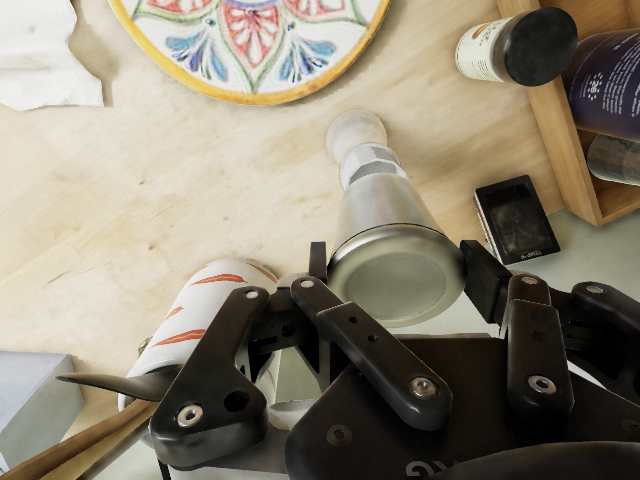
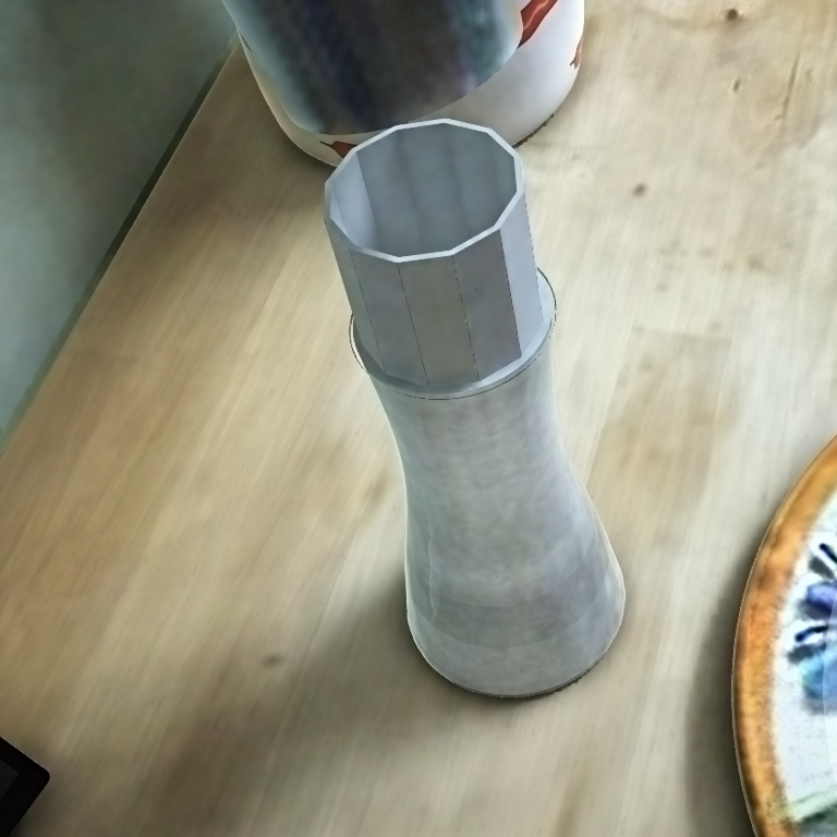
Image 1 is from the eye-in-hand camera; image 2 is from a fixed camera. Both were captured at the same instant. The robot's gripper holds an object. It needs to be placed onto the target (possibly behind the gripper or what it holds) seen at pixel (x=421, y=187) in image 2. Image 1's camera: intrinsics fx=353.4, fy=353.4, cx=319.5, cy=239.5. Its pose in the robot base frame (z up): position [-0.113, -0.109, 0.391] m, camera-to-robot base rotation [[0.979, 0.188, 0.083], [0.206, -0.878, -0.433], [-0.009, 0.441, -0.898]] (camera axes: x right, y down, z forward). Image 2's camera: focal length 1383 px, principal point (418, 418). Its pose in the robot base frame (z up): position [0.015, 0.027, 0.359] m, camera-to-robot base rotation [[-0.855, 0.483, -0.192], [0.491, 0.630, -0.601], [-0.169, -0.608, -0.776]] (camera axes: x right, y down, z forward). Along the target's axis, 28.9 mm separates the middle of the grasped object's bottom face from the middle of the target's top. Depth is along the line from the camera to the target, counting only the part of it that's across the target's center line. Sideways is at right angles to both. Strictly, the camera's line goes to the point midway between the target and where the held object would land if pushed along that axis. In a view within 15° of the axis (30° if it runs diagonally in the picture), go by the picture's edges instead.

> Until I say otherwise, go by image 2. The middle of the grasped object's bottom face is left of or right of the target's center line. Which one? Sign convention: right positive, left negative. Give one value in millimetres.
2
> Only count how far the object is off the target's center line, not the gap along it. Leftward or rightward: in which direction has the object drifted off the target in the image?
Rightward
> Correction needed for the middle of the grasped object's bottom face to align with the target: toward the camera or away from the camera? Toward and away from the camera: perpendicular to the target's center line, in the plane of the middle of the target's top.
toward
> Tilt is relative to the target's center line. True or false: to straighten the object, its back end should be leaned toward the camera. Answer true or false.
true
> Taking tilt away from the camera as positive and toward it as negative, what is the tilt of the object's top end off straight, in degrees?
+12°
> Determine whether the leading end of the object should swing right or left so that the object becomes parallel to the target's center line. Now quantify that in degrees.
left, 8°
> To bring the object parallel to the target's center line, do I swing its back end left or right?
right
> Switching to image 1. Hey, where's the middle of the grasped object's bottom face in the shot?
(379, 208)
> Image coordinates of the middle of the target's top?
(377, 190)
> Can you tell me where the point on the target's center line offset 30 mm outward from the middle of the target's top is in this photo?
(384, 206)
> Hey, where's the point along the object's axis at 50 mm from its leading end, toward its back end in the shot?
(391, 268)
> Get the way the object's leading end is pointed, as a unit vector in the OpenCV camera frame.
[0.01, -0.65, 0.76]
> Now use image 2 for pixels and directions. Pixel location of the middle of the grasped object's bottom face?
(402, 64)
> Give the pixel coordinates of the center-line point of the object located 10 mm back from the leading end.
(384, 16)
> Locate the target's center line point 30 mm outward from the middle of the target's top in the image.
(395, 69)
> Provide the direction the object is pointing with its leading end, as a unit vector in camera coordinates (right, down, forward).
[0.33, 0.72, 0.61]
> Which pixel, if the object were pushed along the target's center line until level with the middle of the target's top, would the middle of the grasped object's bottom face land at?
(427, 177)
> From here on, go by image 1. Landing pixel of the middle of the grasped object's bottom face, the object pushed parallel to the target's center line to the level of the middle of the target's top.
(372, 192)
